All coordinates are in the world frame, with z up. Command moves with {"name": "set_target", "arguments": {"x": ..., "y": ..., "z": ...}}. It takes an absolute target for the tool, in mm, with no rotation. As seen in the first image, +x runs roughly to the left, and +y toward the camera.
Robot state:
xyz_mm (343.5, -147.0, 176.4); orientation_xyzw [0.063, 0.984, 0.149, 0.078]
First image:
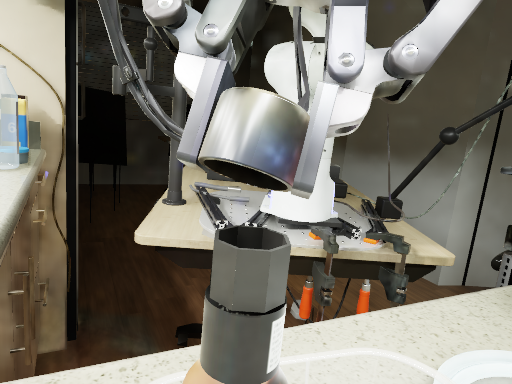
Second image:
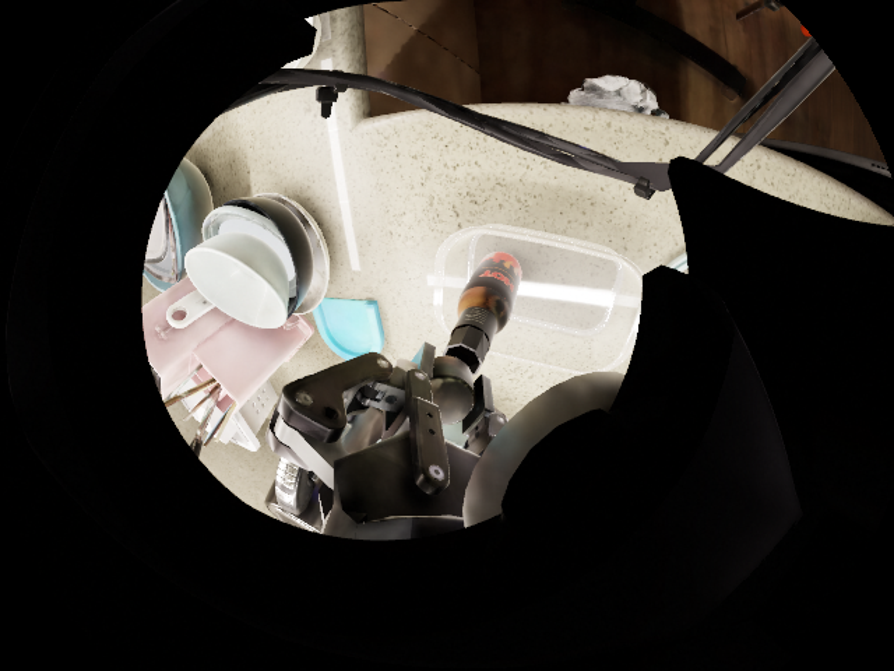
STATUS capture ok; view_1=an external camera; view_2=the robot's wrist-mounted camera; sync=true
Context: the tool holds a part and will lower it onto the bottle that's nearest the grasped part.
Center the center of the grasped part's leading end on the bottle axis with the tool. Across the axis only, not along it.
{"name": "set_target", "arguments": {"x": 339.2, "y": -148.3, "z": 176.4}}
